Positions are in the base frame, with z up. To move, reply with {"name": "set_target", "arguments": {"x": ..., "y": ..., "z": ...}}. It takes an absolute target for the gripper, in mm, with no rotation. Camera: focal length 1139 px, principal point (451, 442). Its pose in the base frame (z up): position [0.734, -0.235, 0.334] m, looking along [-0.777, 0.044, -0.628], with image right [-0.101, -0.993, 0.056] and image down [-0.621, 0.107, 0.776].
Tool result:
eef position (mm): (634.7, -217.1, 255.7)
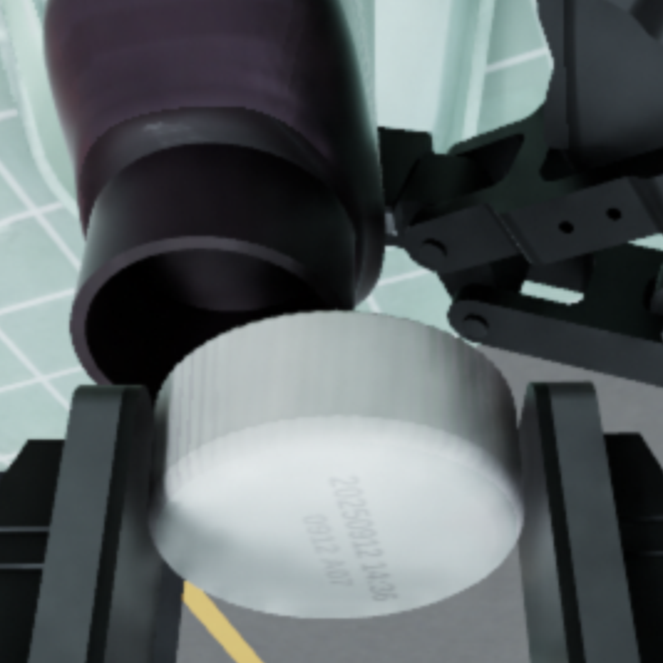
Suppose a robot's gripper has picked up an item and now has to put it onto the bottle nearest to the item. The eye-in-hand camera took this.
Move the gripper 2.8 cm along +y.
{"name": "set_target", "arguments": {"x": 634.7, "y": -189.1, "z": 255.7}}
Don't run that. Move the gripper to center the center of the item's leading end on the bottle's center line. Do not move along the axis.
{"name": "set_target", "arguments": {"x": 635.6, "y": -201.6, "z": 255.7}}
